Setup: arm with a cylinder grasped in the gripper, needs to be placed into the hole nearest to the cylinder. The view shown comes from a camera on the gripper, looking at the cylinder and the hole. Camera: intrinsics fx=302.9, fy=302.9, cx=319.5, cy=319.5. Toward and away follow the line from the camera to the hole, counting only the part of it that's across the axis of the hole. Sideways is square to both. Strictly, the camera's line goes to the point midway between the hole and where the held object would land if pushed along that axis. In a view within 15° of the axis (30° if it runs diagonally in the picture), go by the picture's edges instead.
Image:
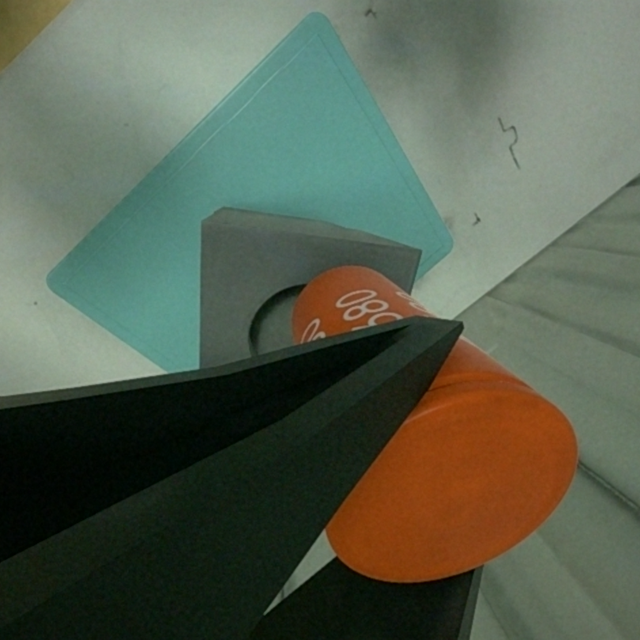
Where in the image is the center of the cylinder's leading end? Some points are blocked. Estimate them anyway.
x=347, y=320
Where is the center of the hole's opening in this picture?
x=307, y=339
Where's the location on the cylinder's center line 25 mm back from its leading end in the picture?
x=364, y=350
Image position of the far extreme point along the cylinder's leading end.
x=368, y=361
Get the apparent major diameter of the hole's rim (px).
115 px
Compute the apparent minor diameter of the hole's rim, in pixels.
101 px
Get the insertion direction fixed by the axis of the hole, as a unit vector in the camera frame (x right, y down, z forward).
[-0.22, -0.38, 0.90]
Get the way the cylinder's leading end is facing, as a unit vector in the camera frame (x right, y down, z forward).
[-0.16, -0.39, 0.91]
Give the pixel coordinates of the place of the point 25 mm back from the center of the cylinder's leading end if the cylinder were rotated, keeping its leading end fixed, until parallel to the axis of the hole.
x=369, y=349
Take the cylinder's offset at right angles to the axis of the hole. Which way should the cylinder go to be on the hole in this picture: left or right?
left
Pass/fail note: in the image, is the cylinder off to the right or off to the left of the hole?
Off to the right
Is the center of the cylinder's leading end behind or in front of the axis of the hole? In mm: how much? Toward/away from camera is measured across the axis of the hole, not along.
In front, 3.5 mm
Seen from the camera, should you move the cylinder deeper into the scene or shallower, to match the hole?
Deeper
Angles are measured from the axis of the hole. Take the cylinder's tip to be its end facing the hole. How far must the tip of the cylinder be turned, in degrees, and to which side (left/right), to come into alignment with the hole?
3 degrees, left
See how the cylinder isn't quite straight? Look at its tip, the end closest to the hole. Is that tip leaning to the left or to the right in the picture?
Right
